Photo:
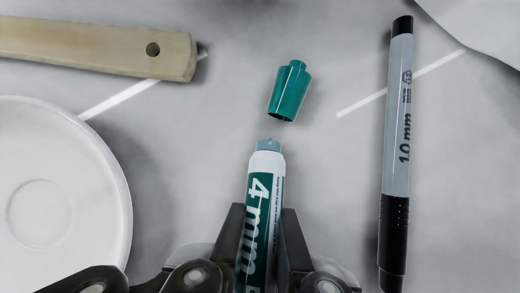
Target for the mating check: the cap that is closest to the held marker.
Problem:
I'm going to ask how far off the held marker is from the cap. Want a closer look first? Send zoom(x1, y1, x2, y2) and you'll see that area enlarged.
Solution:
zoom(190, 60, 360, 230)
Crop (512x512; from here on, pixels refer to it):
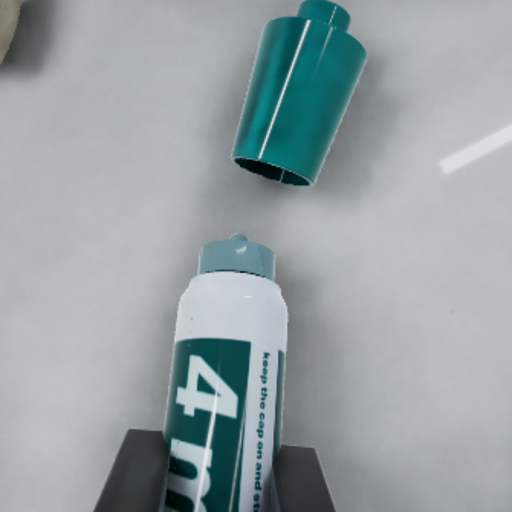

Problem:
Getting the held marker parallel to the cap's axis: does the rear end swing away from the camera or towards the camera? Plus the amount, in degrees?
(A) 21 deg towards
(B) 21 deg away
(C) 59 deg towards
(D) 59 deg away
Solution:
B

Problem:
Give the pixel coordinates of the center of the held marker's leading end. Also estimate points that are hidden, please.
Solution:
[239, 233]

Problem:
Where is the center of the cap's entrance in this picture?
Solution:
[271, 172]

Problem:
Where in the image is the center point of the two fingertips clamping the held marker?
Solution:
[214, 498]

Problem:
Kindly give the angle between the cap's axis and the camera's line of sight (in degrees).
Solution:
80

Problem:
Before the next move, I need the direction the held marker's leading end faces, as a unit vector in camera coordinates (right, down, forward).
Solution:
[0.10, -0.93, 0.35]

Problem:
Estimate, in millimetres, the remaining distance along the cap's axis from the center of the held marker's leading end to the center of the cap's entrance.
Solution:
11.4 mm
